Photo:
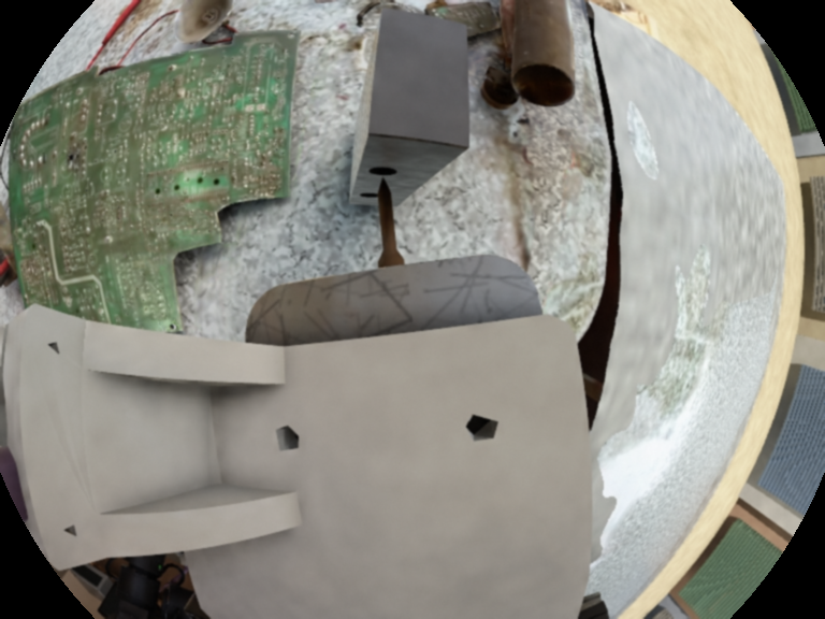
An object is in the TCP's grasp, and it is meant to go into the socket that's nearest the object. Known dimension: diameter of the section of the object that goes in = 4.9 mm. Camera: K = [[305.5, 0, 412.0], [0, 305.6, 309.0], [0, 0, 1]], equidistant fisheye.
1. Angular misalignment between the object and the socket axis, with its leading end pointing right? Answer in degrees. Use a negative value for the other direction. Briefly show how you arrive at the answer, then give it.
Leading end at [382, 175]
20 mm back along its center line: [387, 227]
If it were straight, that would be at [380, 228]
The difference has a component of 7.7 px right
At about 2.77 px/mm, that's 7.7 / 2.77 = 2.8 mm
Its back end leans asin(2.8 / 20) = 8° that way, so its leading end points left
Answer: -8

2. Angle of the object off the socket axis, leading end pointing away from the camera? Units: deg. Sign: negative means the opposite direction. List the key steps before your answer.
If it were straight, the object would be seen about 74° from end-on
It's seen about 73° from end-on
Its back end leans 74 - 73 = 1° toward the camera, so its leading end points away from the camera
Answer: 1

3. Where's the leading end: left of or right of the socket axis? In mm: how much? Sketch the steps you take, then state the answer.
Leading end at [382, 175], socket at [382, 171]
Gap along the axis ≈ 1.7 mm
Pushed straight in, it lands at [382, 171]
Its miss has a component of 0.0 px right
Scale that way ≈ 2.72 px/mm
Offset = 0.0 / 2.72 = 0.0 mm
Answer: 0.0 mm

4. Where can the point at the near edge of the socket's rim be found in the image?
[383, 167]

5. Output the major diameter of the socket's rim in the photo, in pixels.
29 px

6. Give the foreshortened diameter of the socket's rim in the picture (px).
8 px

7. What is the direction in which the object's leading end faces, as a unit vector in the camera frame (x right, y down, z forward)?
[-0.10, -0.98, -0.14]

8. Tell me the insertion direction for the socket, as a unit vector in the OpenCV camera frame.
[0.04, -0.99, -0.15]
